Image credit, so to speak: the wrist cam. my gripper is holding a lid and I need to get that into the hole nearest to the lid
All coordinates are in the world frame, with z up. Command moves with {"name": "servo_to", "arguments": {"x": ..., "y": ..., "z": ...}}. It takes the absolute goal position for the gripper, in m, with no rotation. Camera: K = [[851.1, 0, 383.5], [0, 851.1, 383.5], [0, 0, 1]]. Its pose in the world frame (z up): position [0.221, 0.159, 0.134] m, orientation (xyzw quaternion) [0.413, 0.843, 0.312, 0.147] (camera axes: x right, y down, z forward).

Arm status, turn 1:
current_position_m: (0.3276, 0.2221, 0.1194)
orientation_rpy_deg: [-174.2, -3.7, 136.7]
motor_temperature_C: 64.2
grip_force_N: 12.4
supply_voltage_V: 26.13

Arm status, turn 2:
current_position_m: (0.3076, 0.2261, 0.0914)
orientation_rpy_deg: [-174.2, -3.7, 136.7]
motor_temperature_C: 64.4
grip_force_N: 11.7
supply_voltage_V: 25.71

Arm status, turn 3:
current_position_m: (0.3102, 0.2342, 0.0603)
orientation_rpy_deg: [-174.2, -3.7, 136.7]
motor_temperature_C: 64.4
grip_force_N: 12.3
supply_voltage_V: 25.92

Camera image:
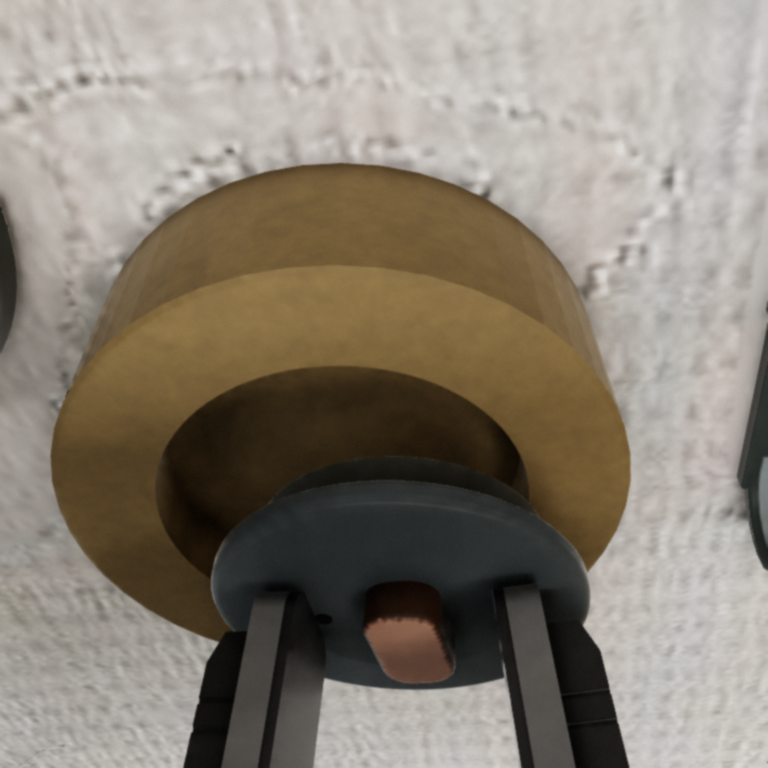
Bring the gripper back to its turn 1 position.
{"name": "servo_to", "arguments": {"x": 0.3276, "y": 0.2221, "z": 0.1194}}
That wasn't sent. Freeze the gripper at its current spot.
{"name": "servo_to", "arguments": {"x": 0.3102, "y": 0.2342, "z": 0.0603}}
